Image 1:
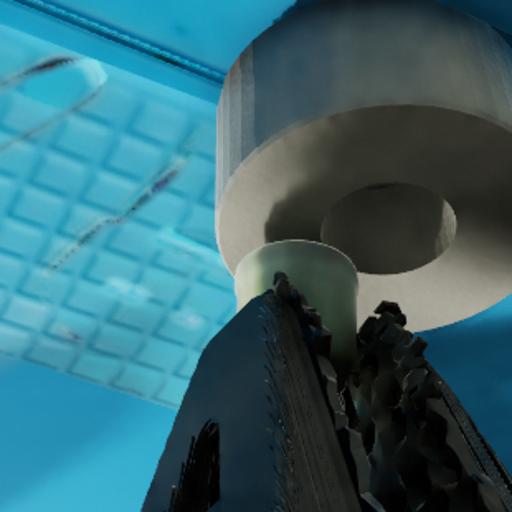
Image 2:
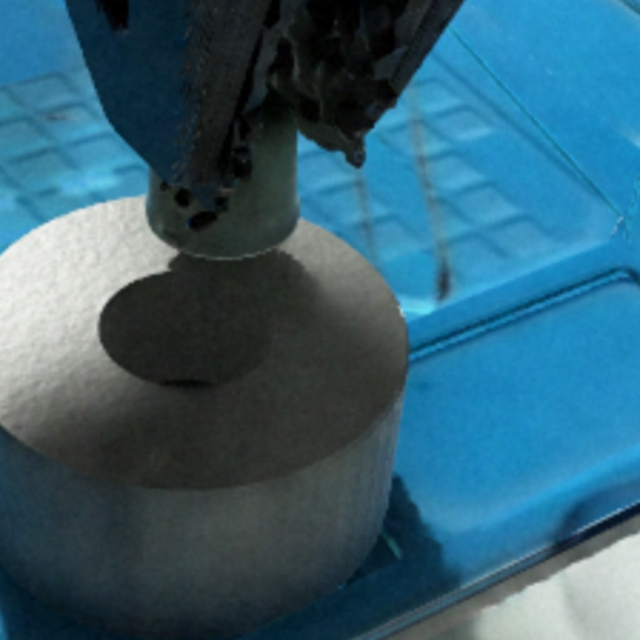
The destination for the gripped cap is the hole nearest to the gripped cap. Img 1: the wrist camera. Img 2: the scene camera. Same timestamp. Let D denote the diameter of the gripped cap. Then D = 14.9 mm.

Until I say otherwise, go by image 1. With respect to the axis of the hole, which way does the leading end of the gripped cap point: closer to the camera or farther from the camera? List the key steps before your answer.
If it were straight, the gripped cap would be seen about 51° from end-on
It's seen about 54° from end-on
Its rear end leans 54 - 51 = 3° farther from the camera, so its leading end points closer to the camera
Answer: closer

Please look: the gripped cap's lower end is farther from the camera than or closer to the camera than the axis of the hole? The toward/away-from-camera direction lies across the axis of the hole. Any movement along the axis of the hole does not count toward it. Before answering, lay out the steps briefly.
Image 1: leading end at (296, 278), hole at (388, 230)
Image 2: leading end at (222, 214), hole at (187, 326)
Let g be the gap along the axis, d the offset away from image 1's camera, and s the offset to the right in image 1
s ≈ -11.5 mm
In image 1 it looks 4.2 mm out along the axis: 0.76 g + 0.65 d + 0.04 s = 4.2
In image 2 it looks 3.2 mm across the axis (right is positive): -0.91 d - 0.41 s = 3.2
Solving: g = 4.7 mm, d = 1.7 mm
Answer: farther
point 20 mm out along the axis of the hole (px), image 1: (409, 374)
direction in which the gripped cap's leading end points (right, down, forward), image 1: [0.03, -0.64, 0.77]
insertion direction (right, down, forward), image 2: [-0.10, 0.73, 0.68]
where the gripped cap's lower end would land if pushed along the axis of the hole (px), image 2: (221, 251)
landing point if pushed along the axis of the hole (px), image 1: (294, 248)
